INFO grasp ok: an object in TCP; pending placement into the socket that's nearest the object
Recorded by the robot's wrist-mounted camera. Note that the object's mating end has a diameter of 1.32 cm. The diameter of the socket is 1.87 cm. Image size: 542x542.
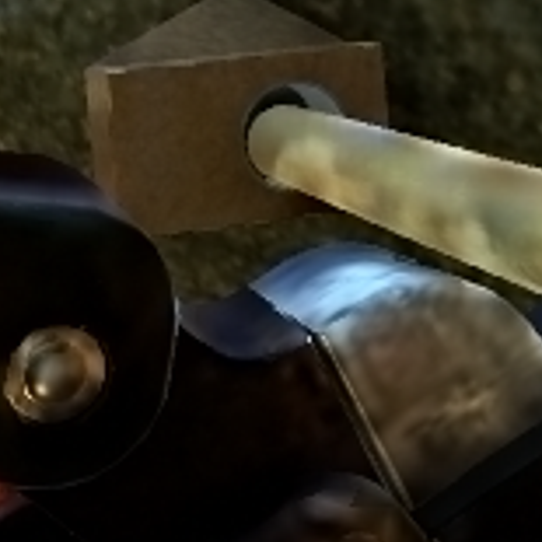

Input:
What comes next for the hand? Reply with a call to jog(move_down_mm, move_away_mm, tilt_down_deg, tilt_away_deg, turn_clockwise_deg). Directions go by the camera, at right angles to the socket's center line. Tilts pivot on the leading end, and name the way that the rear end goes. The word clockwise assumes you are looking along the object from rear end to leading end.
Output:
jog(-1.4, 2.7, -1, 0, 0)

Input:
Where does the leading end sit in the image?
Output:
(281, 141)

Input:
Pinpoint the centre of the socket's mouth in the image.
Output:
(295, 137)

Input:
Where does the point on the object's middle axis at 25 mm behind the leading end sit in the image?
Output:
(321, 153)

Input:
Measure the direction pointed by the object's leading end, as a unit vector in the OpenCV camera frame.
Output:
[-0.29, -0.01, 0.96]

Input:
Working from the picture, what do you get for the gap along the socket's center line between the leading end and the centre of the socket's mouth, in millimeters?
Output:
1.8

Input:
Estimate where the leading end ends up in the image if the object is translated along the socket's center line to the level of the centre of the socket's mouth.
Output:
(279, 141)

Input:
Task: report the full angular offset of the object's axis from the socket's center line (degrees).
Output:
1
